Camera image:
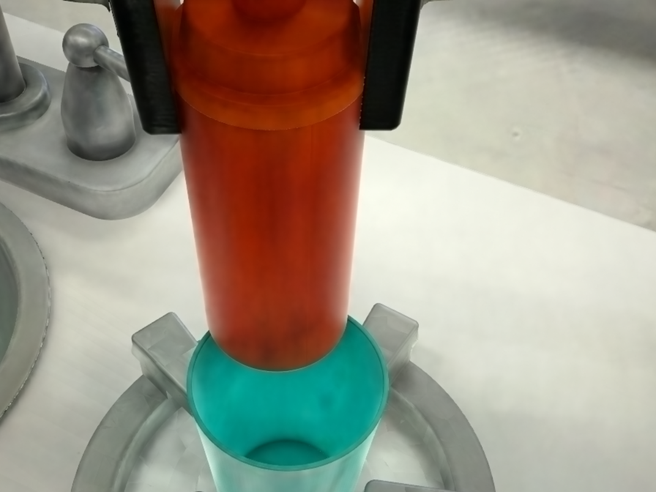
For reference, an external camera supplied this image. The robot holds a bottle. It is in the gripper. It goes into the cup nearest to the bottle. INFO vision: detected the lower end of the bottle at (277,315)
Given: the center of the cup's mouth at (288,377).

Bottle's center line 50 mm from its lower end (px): (280,170)
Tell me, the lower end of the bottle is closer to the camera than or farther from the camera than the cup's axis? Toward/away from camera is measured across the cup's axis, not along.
Farther
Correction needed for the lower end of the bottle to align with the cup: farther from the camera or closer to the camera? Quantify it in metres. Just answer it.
Closer, 0.0167 m
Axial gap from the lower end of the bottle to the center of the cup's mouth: 0.0022 m
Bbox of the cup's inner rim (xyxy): [192, 301, 382, 463]
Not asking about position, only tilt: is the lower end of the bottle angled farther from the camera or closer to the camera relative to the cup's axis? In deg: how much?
Farther, 0.4°
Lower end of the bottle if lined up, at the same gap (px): (288,372)
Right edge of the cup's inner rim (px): (383,377)
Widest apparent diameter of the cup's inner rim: 191 px
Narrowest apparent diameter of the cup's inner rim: 162 px
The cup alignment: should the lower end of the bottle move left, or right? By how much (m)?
Right, 0.0028 m
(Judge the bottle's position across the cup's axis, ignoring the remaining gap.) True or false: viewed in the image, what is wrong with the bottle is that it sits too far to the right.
False
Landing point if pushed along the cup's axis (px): (277,320)
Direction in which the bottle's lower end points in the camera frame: [-0.06, 0.62, 0.78]
